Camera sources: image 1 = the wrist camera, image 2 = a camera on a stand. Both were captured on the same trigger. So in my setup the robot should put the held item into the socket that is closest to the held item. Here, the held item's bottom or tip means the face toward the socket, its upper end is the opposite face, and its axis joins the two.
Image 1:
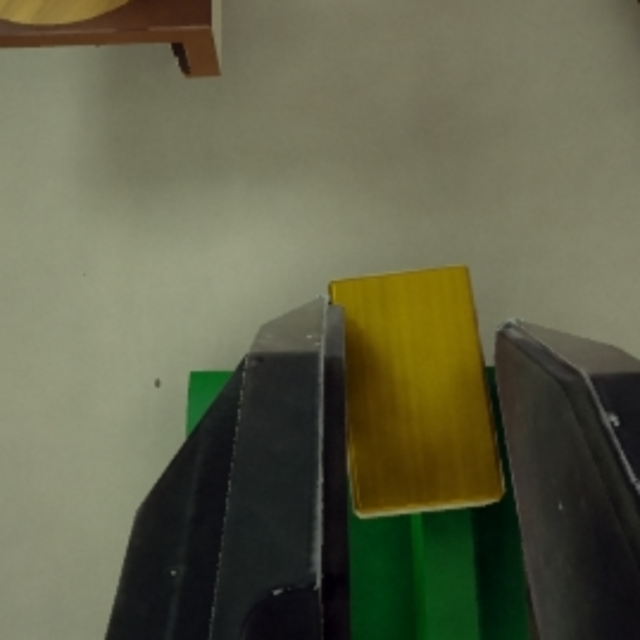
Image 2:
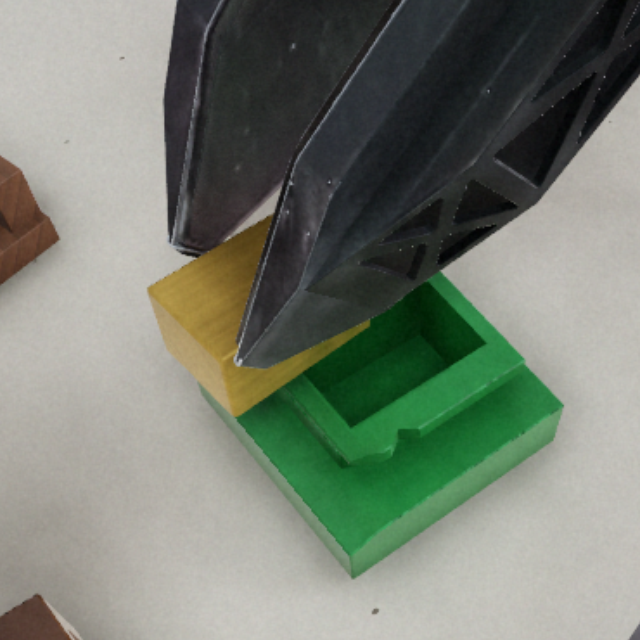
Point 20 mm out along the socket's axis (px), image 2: (386, 263)

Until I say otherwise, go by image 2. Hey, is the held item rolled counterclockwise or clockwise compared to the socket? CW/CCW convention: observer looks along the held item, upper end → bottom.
Counterclockwise
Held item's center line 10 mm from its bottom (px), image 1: (411, 390)

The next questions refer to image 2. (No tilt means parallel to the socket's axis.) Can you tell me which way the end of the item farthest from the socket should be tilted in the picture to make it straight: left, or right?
Left
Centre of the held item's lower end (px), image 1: (406, 403)
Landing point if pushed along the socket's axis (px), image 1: (401, 413)
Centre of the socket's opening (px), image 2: (387, 347)
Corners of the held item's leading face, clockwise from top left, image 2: (164, 349), (304, 262), (373, 326), (235, 421)
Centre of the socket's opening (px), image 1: (353, 544)

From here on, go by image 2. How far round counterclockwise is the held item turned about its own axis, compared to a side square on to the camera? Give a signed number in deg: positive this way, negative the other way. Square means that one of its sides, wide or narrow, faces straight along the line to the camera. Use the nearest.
+32
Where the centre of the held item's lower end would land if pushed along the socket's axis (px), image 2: (278, 369)

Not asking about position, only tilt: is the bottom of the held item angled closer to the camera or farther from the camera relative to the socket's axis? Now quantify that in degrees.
0°

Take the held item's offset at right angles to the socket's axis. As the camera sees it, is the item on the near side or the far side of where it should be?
the near side

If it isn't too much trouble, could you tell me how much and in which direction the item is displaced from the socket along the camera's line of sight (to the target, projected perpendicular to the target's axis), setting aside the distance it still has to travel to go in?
2.5 mm toward the camera
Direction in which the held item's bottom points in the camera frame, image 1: [0.07, 0.25, 0.97]
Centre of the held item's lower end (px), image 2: (271, 337)

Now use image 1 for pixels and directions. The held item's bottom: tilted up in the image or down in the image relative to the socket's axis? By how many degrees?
Up, 1°

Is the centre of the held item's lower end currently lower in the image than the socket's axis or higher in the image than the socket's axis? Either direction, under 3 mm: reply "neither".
Higher

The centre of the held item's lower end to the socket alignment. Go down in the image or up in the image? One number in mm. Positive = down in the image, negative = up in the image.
+16.4
